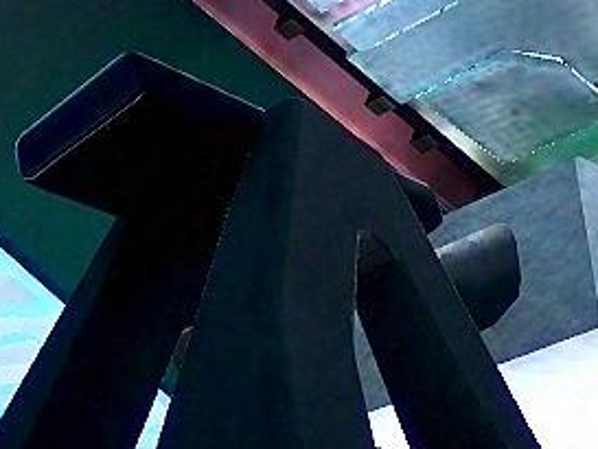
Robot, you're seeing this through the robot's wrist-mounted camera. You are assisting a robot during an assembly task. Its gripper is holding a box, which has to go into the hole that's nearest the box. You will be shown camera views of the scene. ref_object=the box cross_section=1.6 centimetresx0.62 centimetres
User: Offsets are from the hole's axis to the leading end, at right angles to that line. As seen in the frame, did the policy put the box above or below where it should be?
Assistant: Above
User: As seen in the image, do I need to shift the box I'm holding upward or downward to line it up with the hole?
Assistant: downward
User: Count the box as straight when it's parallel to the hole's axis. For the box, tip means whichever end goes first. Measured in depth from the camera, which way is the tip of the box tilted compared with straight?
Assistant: Away from the camera
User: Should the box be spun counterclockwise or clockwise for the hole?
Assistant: Clockwise
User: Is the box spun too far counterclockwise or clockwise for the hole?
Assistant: Counterclockwise
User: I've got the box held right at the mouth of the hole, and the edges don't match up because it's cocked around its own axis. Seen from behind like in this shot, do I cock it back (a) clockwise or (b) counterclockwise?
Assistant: a
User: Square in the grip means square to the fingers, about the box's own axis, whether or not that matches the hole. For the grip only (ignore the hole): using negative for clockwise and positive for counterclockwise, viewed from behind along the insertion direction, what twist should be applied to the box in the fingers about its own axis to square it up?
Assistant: -6°
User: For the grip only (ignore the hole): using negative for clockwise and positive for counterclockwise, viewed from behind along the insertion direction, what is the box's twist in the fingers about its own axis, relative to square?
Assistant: 6°
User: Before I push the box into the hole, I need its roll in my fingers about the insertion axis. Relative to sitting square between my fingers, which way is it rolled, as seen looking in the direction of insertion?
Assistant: Counterclockwise
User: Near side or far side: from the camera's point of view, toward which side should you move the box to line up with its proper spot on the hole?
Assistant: Far side
